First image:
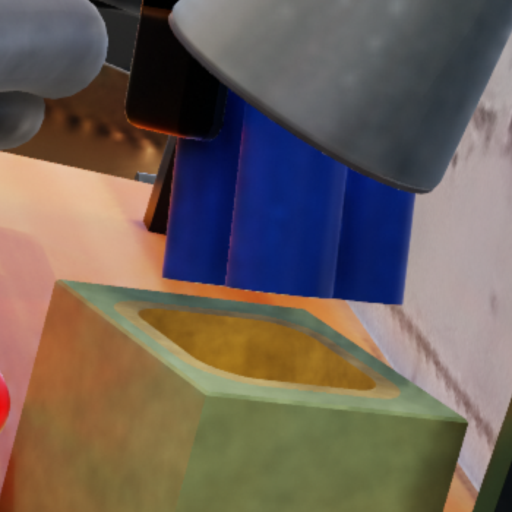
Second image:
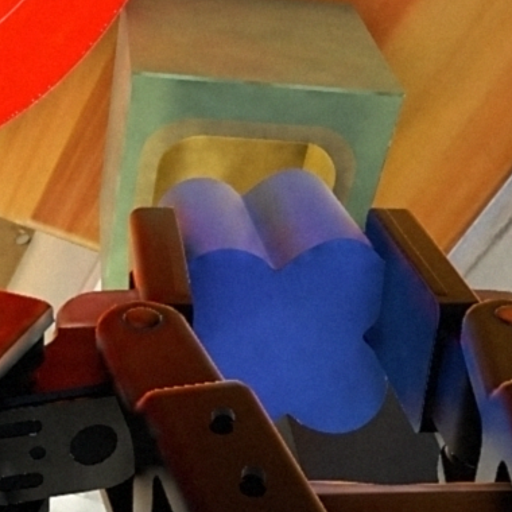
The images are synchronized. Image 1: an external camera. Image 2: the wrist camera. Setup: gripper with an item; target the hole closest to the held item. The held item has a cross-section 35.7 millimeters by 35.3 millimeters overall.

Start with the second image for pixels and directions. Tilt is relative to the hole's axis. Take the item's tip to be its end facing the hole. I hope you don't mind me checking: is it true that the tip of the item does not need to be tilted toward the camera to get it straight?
No
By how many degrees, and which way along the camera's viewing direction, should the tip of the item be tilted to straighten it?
14° toward the camera
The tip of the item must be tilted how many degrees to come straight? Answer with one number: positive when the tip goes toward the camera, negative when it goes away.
+14°
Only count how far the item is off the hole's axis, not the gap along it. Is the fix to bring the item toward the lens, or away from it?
Toward the lens, 2.2 mm.
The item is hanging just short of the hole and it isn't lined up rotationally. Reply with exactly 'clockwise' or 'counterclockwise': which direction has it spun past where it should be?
counterclockwise
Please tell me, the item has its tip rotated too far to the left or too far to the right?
Too far to the left.
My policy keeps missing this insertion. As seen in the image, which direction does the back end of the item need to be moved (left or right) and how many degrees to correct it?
Left, 4 degrees
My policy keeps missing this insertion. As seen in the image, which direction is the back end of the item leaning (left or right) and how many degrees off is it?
Right, 4 degrees
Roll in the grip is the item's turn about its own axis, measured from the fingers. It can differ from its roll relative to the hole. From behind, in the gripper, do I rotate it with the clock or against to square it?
with
